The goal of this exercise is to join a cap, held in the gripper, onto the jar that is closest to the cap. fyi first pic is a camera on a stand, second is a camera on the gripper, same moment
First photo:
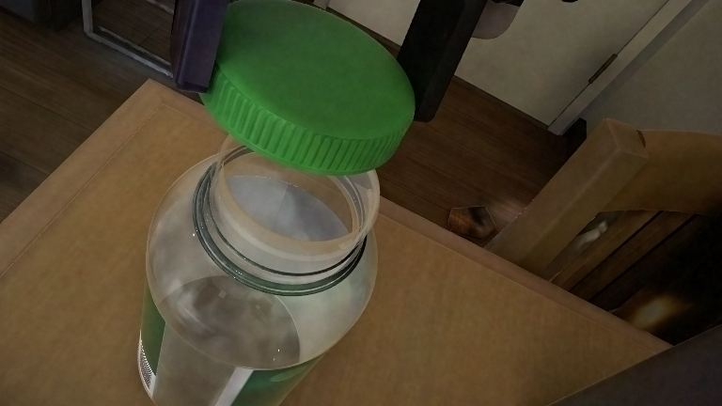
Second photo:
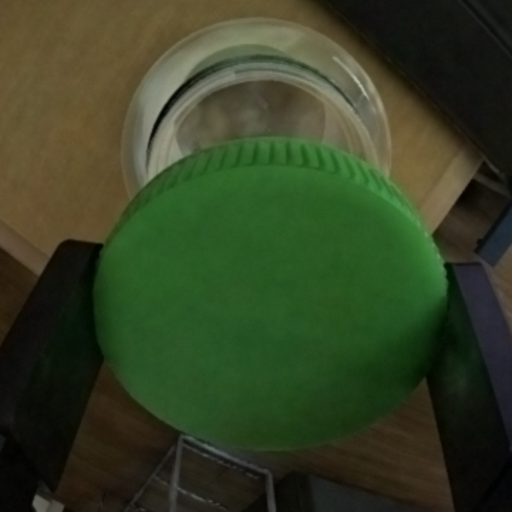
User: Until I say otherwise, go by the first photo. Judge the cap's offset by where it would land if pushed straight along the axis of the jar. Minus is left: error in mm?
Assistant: -8.1 mm
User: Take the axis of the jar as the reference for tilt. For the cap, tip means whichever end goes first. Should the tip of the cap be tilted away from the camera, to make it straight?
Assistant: Yes
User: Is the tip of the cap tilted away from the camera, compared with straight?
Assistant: No
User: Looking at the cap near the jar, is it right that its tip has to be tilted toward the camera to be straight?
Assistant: No
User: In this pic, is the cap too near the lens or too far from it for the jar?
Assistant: Too far
